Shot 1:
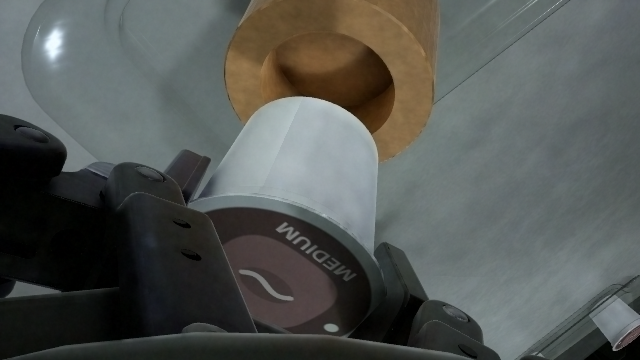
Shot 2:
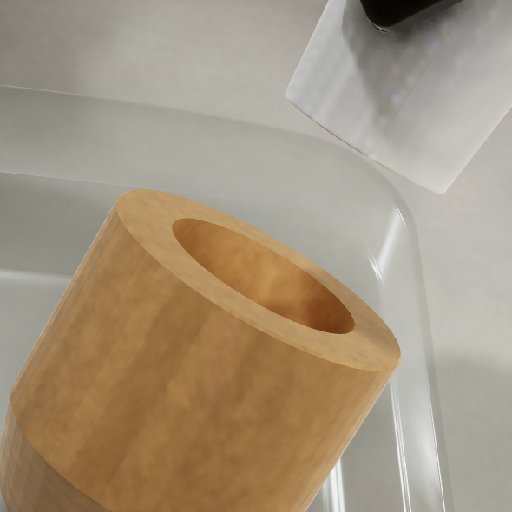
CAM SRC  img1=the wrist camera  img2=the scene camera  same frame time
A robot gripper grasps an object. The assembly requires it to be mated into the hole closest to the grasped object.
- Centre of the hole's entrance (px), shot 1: (326, 91)
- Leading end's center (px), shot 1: (309, 153)
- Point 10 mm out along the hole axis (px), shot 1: (320, 111)
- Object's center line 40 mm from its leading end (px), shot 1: (271, 269)
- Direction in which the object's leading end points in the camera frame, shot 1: [0.19, -0.66, 0.72]
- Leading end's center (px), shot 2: (364, 143)
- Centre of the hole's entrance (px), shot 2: (265, 274)
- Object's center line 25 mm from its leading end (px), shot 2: (433, 32)
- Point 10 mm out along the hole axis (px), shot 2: (290, 232)
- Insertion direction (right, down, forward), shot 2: [-0.53, 0.83, 0.19]
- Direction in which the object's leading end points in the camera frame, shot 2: [-0.53, 0.83, 0.16]
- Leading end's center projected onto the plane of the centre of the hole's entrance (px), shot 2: (279, 284)
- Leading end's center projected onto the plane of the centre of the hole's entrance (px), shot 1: (329, 82)
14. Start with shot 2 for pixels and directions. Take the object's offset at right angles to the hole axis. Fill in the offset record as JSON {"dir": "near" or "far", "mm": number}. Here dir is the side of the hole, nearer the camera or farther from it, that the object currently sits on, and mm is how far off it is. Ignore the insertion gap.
{"dir": "near", "mm": 0.9}
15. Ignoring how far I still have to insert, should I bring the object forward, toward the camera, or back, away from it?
I should bring it back.
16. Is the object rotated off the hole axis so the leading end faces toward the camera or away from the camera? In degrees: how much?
Toward, 1.4°
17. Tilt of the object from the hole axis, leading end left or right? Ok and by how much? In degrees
Left, 0.5°
